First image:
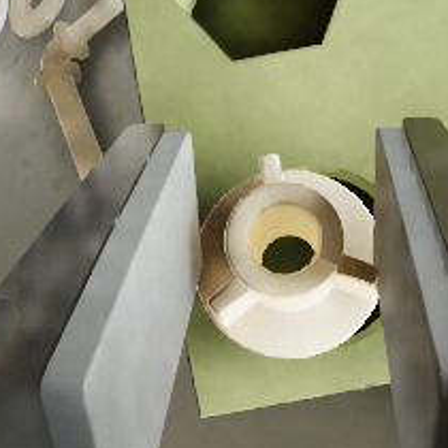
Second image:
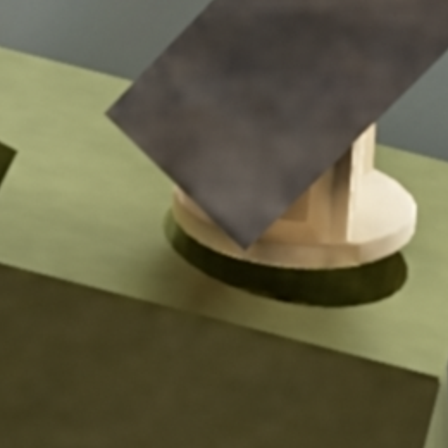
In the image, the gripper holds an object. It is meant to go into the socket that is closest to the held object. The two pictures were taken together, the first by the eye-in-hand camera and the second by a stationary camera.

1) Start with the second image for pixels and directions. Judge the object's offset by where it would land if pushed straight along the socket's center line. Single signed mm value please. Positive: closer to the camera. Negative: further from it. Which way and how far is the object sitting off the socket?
3.8
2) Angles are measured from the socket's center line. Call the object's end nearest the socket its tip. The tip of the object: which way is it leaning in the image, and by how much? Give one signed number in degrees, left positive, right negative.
-7.5°
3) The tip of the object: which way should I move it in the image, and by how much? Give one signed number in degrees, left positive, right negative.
7.5°
